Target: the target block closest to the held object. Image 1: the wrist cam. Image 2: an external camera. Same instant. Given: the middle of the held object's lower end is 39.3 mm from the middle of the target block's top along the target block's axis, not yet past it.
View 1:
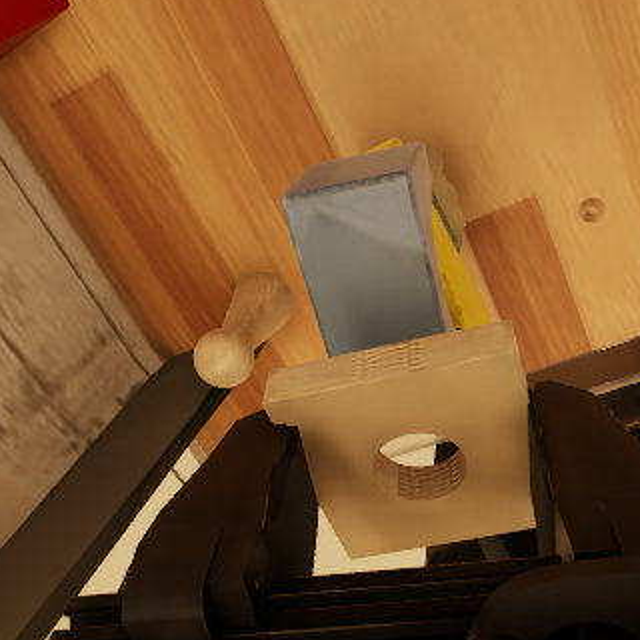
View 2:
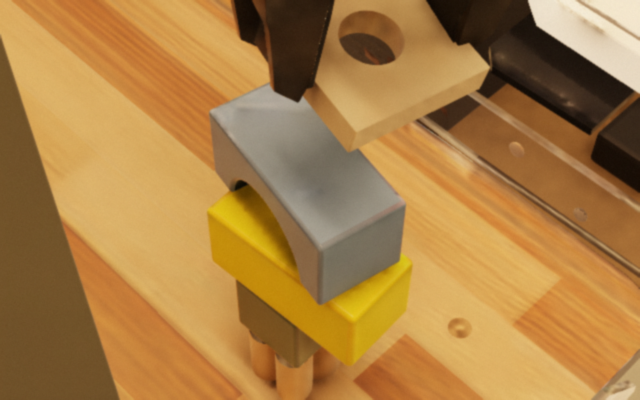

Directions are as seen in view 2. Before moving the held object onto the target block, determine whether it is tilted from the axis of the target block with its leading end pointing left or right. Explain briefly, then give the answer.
Leading end at (364, 58)
10 mm back along its center line: (373, 34)
If it were straight, that would be at (366, 30)
The difference has a component of 7.1 px right
At about 4.01 px/mm, that's 7.1 / 4.01 = 1.8 mm
Its back end leans asin(1.8 / 10) = 10° that way, so its leading end points left
=> left
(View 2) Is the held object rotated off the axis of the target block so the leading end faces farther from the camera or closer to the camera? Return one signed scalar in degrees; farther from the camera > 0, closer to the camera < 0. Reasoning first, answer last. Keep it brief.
Leading end at (364, 58)
10 mm back along its center line: (373, 34)
If it were straight, that would be at (366, 30)
The difference has a component of 3.2 px closer to the camera
At about 2.84 px/mm, that's 3.2 / 2.84 = 1.1 mm
Its back end leans asin(1.1 / 10) = 6° that way, so its leading end points farther from the camera
=> 6
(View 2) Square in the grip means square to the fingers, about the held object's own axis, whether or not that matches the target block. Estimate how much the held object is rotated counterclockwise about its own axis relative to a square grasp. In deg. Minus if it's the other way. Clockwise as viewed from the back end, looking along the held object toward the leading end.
10
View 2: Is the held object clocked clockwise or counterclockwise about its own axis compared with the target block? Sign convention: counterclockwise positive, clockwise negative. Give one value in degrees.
3
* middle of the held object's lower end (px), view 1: (421, 433)
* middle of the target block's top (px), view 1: (376, 314)
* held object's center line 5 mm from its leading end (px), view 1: (421, 451)
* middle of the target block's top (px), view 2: (304, 154)
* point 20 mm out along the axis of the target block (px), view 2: (304, 107)
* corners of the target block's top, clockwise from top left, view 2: (206, 108), (291, 68), (408, 202), (319, 250)
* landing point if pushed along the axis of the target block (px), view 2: (359, 156)
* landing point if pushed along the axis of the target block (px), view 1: (439, 341)
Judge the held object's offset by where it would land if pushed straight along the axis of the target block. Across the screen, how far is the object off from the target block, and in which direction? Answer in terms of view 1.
15.5 mm to the right
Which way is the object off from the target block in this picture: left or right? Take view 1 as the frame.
right
